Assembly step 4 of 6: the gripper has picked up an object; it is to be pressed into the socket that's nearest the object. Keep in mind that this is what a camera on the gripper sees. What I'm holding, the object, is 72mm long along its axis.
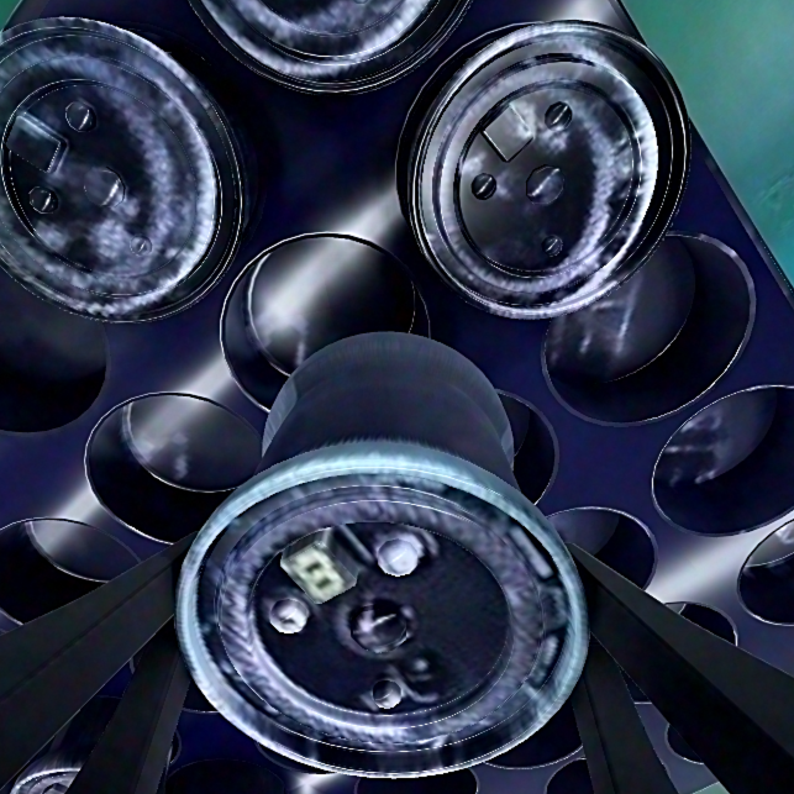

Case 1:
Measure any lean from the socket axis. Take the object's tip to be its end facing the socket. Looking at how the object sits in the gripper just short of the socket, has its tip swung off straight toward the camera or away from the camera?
Its tip has swung 5° away from the camera.
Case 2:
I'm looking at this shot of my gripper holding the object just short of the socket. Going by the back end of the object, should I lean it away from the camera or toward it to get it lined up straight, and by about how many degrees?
Away from the camera, 5°
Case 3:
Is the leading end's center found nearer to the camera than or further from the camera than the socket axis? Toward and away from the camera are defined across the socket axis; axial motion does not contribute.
further
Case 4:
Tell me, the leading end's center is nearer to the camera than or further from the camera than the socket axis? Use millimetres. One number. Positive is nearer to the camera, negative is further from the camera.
-15.8
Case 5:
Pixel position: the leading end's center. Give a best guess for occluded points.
(387, 443)
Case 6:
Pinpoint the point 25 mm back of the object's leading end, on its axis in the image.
(385, 490)
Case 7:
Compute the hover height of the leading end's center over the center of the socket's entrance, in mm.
43.5 mm
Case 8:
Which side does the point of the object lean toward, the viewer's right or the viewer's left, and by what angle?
The viewer's right, 5°
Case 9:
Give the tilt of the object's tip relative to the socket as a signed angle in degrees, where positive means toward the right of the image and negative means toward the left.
+5°
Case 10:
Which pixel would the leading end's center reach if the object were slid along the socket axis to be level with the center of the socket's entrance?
(380, 379)
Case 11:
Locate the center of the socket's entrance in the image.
(327, 340)
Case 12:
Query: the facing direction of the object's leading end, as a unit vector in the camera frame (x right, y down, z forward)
[0.05, -0.36, 0.93]
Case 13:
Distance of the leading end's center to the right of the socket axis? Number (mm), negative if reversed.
19.1
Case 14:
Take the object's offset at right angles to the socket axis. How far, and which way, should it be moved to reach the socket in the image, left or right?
19.1 mm left
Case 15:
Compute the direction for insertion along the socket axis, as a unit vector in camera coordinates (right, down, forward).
[-0.03, -0.44, 0.90]
